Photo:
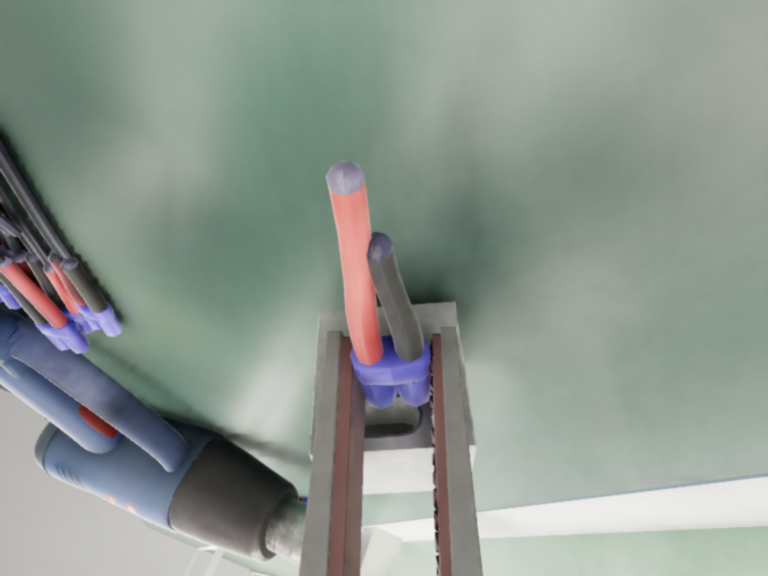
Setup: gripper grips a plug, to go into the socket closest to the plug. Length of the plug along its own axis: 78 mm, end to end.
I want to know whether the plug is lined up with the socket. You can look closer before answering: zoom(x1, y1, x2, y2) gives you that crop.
zoom(260, 200, 540, 480)
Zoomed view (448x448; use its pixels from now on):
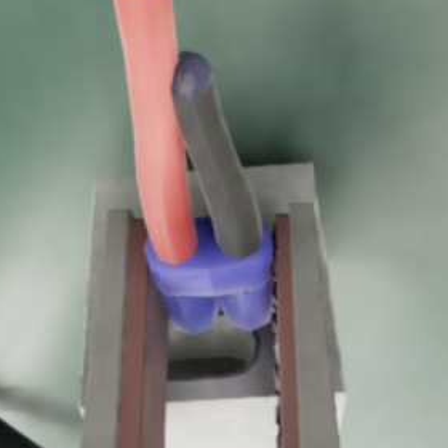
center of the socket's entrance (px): (195, 345)
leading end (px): (221, 309)
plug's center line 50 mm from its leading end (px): (186, 136)
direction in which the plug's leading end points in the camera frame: [0.10, 0.57, 0.81]
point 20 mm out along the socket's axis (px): (183, 289)
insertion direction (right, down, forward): [0.08, 0.61, 0.79]
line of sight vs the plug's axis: 23.2°
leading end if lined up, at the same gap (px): (194, 342)
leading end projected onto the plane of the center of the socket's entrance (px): (221, 313)

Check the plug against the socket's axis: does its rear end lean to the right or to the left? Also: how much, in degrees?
left, 1.7°

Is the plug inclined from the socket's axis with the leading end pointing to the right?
yes

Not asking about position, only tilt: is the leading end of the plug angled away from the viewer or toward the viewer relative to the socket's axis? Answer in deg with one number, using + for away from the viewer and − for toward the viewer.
2.5

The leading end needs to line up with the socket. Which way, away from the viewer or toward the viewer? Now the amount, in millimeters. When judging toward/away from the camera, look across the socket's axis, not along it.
toward, 4.9 mm

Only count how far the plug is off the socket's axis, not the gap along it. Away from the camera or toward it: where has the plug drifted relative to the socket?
Away from it
